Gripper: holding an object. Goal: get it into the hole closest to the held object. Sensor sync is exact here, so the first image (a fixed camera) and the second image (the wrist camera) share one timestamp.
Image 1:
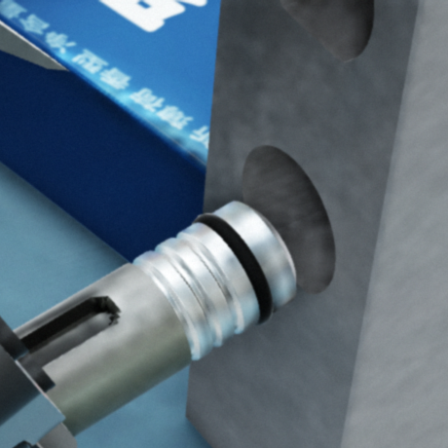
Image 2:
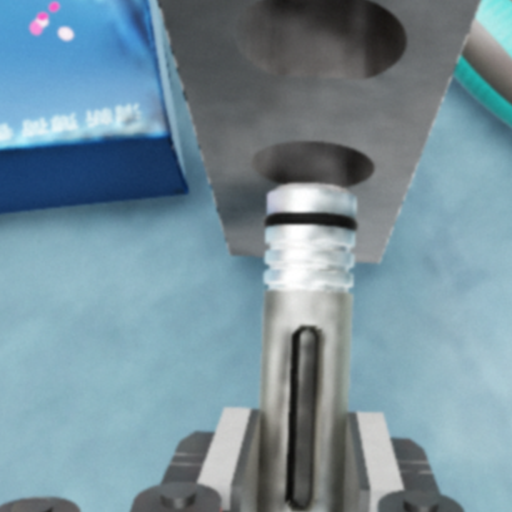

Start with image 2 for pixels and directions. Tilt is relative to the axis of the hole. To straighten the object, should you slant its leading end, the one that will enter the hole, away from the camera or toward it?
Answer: away

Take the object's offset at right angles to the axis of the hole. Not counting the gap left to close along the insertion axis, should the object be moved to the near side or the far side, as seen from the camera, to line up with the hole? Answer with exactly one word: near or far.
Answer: near

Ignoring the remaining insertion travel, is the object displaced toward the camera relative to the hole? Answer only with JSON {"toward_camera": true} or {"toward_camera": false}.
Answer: {"toward_camera": false}

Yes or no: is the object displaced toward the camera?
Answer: No
